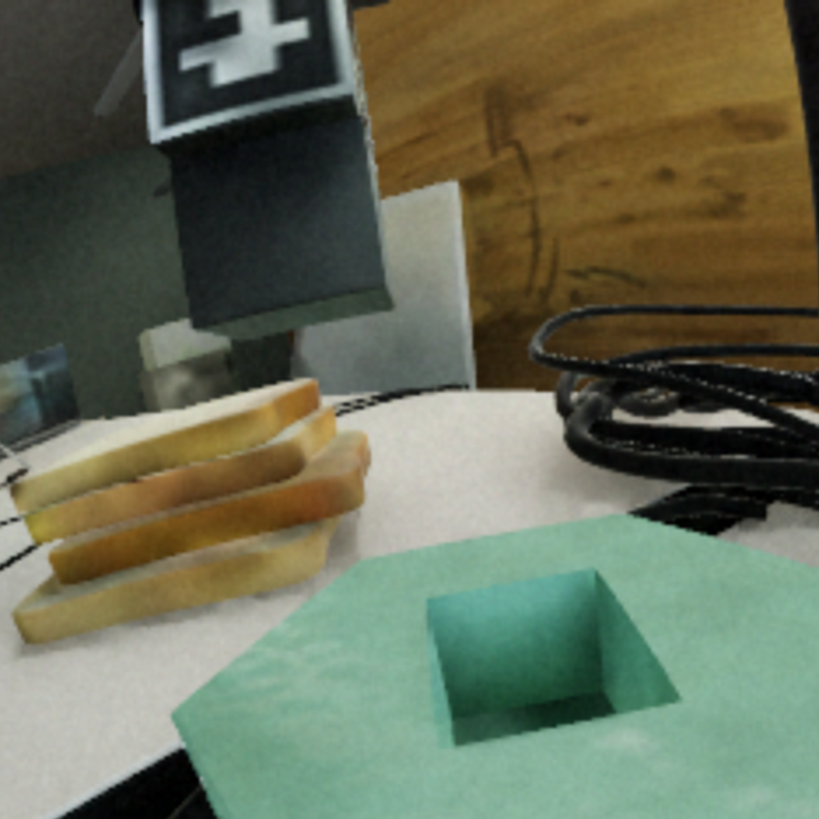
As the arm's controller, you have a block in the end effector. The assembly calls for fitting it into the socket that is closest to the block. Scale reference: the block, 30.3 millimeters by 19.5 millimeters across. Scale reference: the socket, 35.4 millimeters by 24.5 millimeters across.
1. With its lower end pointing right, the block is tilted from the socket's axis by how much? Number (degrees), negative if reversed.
-1.5
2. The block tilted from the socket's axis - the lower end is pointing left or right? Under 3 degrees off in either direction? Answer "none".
none
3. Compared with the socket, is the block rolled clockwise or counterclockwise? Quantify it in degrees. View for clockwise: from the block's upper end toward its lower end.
clockwise, 0.7 degrees
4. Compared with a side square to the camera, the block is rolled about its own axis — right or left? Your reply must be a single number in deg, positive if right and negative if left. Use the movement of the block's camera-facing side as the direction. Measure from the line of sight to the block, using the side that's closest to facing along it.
-9.0
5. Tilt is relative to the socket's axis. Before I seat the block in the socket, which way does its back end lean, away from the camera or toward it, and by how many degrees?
Away from the camera, by 6.3 degrees.
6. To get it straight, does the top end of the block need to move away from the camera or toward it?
Toward
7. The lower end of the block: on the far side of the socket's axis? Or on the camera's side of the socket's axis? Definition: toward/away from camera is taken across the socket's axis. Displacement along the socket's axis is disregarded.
far side
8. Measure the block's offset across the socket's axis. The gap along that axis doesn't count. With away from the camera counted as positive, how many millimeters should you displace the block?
-8.3 mm
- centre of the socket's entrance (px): (532, 640)
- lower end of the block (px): (303, 317)
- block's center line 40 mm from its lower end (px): (265, 14)
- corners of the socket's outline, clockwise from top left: (424, 598), (595, 567), (685, 701), (436, 750)
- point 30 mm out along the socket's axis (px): (495, 381)
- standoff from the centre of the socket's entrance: 40.4 mm
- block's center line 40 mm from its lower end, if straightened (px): (250, 0)
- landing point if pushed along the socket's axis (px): (377, 639)
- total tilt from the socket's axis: 6.5 degrees
